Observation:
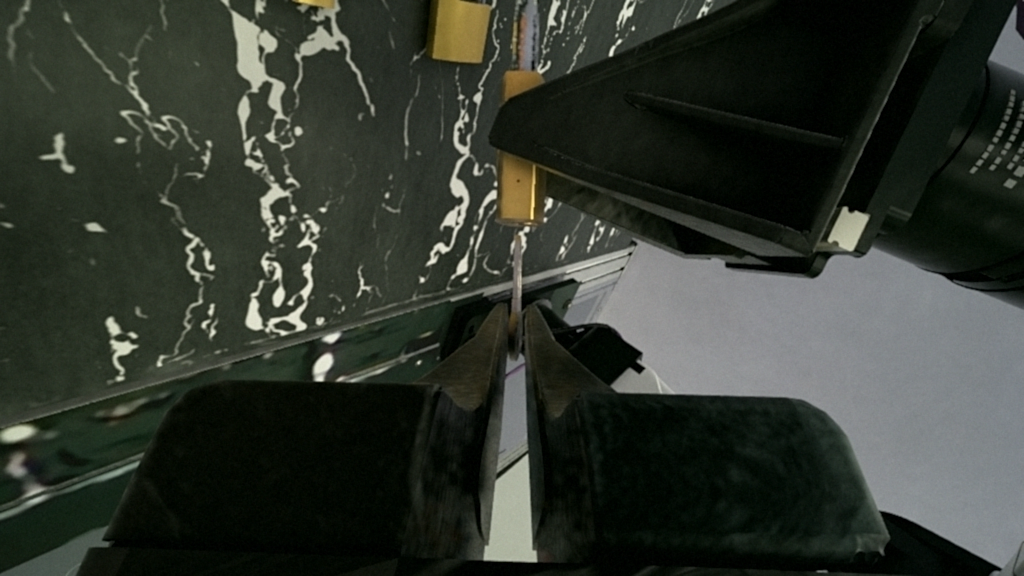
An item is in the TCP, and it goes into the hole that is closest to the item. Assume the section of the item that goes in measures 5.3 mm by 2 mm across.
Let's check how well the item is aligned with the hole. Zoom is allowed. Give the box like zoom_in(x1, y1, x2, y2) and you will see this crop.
zoom_in(420, 190, 550, 320)
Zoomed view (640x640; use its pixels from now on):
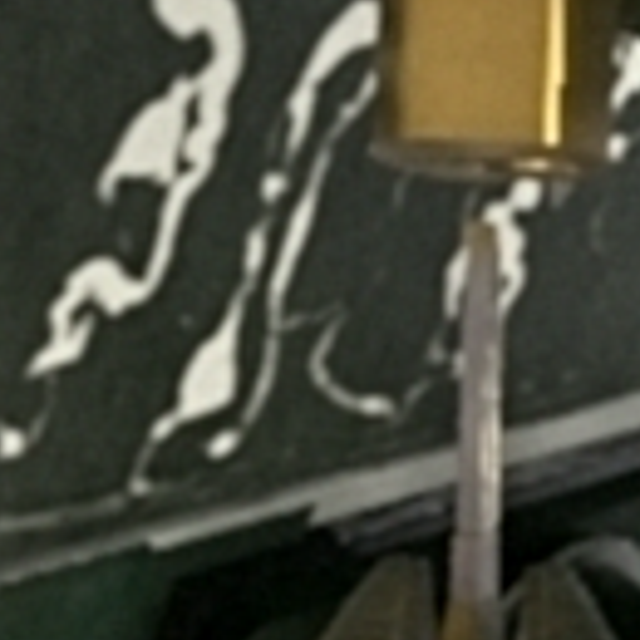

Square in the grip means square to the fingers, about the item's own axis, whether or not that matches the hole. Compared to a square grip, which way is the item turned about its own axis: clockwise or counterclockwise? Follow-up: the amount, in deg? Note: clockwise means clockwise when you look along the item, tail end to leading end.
Can't tell exactly from this view: somewhere between 3 deg counterclockwise and 33 deg counterclockwise. A closer look or another angle would help.

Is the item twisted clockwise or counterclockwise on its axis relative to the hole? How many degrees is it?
Unclear from this view: somewhere between 1 deg clockwise and 29 deg counterclockwise. A closer look or another angle would help.
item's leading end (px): (484, 221)
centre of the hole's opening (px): (493, 168)
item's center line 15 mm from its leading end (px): (477, 446)
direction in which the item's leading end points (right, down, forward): [0.03, -1.00, -0.06]
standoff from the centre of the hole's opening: 3.6 mm
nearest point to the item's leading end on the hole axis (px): (491, 222)
